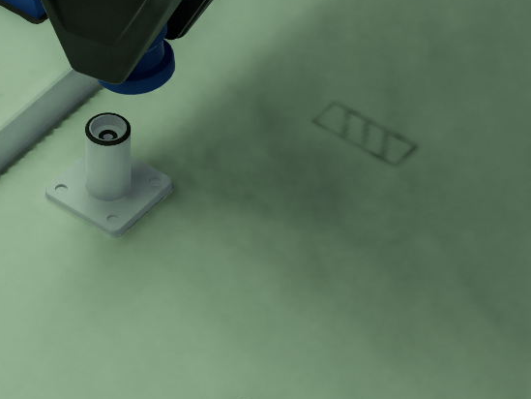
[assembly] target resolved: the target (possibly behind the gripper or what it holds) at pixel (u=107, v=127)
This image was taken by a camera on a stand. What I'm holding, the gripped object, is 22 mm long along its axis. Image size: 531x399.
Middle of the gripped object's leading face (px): (135, 70)
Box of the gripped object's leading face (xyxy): [95, 45, 175, 96]
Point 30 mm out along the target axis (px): (106, 6)
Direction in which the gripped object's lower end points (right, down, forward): [0.11, 0.76, 0.64]
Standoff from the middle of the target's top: 8.8 mm
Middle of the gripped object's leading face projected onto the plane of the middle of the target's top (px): (135, 105)
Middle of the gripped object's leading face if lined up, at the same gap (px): (107, 92)
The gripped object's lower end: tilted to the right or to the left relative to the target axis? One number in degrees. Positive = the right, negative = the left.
5
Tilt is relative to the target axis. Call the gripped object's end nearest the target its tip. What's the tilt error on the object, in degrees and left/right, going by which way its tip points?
5° right
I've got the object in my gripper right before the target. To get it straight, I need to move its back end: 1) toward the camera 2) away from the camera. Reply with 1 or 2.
1
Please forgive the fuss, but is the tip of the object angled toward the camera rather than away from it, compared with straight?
Yes
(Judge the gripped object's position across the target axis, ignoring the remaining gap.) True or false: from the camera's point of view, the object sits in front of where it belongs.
False
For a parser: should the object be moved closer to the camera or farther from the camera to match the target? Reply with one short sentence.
It should be moved closer to the camera.
